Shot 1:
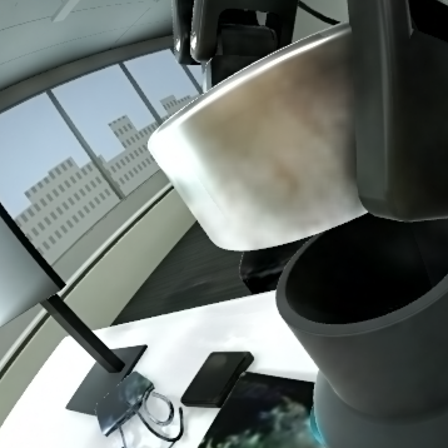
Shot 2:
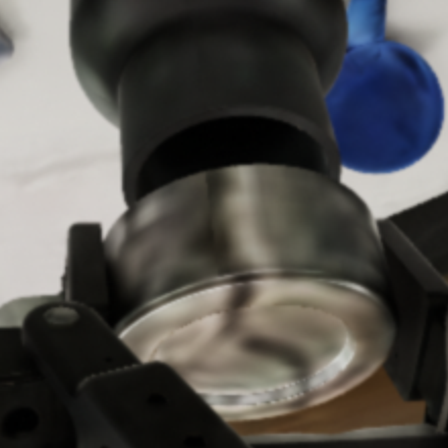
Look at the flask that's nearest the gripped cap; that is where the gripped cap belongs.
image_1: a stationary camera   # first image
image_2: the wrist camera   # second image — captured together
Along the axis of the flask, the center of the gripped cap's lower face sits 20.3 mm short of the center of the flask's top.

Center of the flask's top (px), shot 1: x=369, y=251
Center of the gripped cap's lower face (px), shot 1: x=332, y=166
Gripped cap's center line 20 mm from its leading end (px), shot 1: x=285, y=78
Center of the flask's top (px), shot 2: x=233, y=185
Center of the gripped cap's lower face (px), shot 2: x=239, y=257
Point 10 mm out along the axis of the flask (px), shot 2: x=238, y=222
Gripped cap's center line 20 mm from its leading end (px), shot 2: x=251, y=345
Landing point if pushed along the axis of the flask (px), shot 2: x=227, y=179
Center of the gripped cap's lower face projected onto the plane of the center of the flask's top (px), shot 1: x=371, y=245
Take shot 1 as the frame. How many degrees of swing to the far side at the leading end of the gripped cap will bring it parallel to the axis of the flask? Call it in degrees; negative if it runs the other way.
0
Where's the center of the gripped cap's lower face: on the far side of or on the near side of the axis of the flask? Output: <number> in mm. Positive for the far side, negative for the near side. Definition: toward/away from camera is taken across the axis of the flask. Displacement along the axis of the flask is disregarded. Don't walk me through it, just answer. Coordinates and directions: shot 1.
2.3
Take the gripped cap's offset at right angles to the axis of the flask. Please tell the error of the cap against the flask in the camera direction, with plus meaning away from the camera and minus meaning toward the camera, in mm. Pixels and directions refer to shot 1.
+2.3 mm
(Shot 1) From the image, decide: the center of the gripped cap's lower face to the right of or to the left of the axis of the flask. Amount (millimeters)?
Right, 0.9 mm
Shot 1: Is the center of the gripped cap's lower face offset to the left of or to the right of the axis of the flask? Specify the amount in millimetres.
Right, 0.9 mm
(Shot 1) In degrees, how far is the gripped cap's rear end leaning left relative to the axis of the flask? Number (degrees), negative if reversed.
-1
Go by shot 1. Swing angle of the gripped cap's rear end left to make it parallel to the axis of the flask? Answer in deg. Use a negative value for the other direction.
1
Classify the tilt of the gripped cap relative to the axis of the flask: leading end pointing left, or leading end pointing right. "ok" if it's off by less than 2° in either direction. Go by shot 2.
ok
